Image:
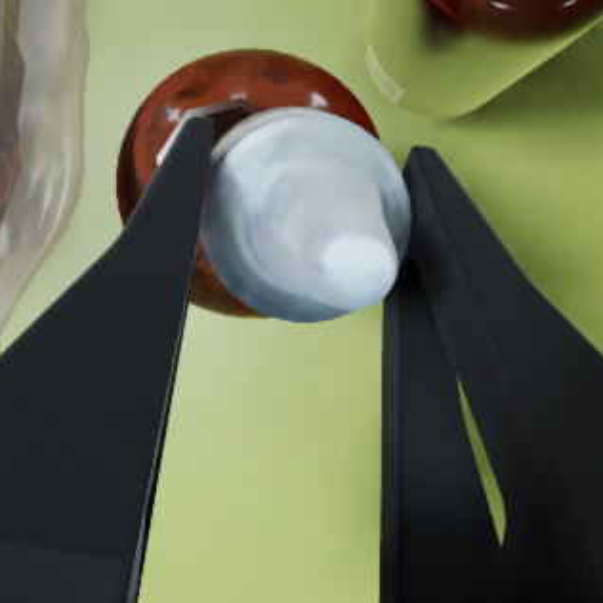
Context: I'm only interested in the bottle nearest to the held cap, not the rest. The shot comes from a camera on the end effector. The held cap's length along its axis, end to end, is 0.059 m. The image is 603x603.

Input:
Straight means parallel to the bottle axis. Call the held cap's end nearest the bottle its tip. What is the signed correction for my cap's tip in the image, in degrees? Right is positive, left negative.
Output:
9°
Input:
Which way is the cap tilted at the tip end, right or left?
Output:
Left
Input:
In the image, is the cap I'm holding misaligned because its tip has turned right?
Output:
No
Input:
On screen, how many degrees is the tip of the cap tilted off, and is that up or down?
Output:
9°, up
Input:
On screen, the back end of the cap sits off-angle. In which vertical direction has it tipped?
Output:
Down
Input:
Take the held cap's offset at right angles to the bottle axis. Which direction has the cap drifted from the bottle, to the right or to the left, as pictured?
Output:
It has drifted to the right.
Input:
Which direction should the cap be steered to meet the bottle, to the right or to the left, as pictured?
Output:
It should be steered to the left.
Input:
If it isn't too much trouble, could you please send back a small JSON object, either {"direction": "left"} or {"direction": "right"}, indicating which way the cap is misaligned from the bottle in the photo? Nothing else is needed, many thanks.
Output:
{"direction": "right"}
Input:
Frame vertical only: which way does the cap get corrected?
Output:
Toward the top
